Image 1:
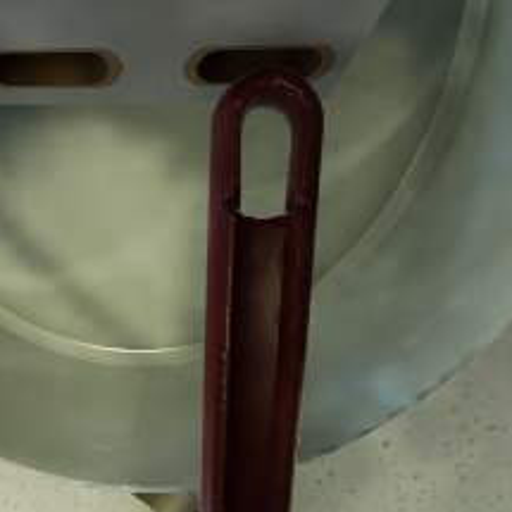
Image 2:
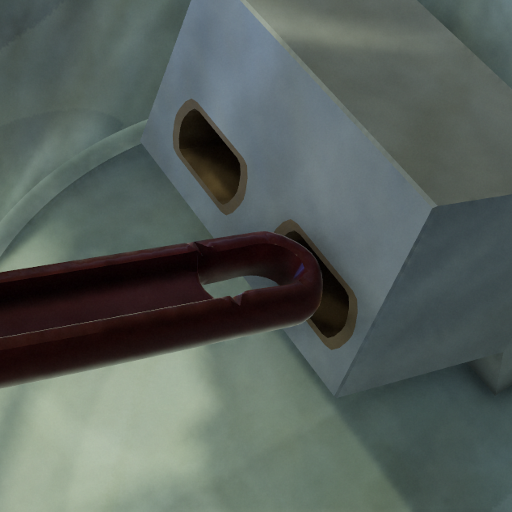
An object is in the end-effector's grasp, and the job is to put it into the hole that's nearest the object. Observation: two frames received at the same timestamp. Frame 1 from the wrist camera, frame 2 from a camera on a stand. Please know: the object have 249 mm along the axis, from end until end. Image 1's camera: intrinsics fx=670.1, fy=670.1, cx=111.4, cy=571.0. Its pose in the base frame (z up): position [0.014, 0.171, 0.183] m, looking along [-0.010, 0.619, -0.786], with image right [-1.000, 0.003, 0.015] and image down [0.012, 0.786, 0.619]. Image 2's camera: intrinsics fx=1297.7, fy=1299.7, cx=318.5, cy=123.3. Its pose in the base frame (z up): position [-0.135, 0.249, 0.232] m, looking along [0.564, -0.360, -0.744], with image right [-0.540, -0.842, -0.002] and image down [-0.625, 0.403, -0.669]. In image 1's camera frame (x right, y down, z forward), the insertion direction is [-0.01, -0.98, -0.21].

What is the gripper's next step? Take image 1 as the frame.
Move the object 2 mm to the left and 4 mm away from the viewer. Then push it straight in.
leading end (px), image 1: (270, 69)
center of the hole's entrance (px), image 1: (258, 66)
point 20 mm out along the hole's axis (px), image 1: (254, 186)
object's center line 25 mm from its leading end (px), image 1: (261, 222)
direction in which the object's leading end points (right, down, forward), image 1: [0.01, -0.97, -0.23]
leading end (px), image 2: (312, 271)
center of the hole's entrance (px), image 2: (310, 283)
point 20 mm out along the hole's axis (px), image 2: (225, 300)
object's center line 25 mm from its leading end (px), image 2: (200, 291)
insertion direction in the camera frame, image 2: [0.76, -0.07, 0.65]
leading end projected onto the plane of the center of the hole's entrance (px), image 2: (323, 269)
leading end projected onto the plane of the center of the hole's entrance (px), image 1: (270, 52)

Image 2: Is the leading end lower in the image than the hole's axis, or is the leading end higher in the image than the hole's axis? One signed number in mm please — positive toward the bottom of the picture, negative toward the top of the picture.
-2

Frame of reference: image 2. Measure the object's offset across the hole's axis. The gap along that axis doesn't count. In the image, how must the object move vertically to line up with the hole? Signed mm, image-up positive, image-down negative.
-2 mm

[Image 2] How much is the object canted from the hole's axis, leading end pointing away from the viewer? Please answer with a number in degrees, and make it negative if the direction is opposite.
-1.4

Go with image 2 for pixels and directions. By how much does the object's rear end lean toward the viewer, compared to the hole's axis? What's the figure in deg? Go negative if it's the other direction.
-1.4

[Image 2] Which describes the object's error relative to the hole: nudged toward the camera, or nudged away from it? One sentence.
It's nudged toward the camera.

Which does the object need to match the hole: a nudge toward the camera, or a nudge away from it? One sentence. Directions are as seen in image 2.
It needs a nudge away from the camera.
